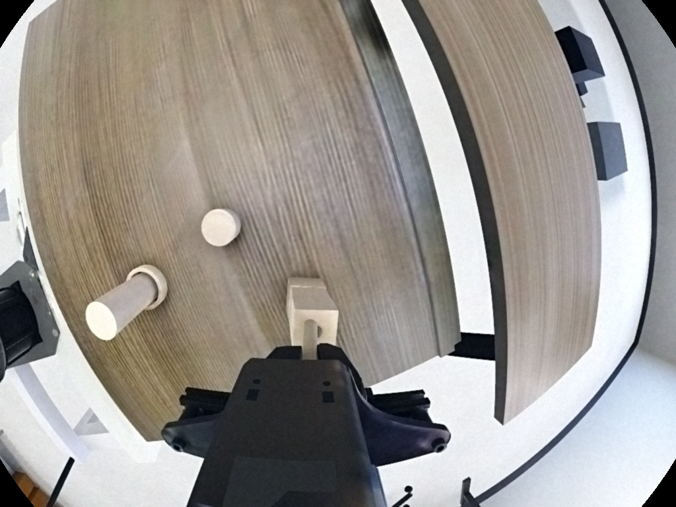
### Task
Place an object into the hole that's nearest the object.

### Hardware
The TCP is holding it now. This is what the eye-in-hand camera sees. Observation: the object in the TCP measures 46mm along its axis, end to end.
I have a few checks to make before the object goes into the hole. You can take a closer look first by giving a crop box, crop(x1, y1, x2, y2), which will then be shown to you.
crop(270, 270, 370, 370)
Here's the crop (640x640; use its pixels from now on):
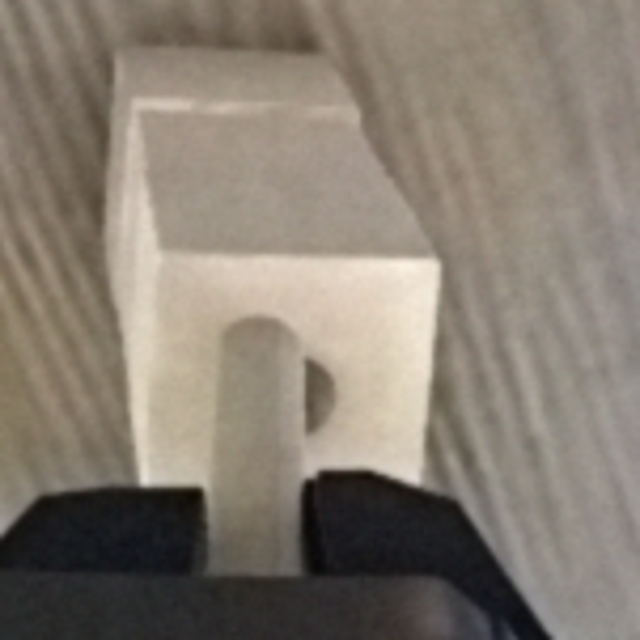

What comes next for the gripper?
Tilt the object's rear end 9.2° right and 2.5° closer to the camera, pivoting on its leading end. Move the object 1.5 mm right and 7.5 mm farther from the camera. Then slide it straight in.

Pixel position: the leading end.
[259, 351]

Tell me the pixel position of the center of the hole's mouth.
[290, 398]

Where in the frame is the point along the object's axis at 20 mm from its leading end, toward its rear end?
[257, 462]

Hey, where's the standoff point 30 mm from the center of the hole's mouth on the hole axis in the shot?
[342, 548]

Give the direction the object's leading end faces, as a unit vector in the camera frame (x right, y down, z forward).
[-0.08, -0.26, 0.96]

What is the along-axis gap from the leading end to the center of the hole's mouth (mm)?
2.8

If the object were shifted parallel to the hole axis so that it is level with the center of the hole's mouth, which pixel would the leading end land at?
[255, 339]

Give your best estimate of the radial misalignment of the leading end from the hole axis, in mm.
7.7

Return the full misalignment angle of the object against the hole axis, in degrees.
9.6
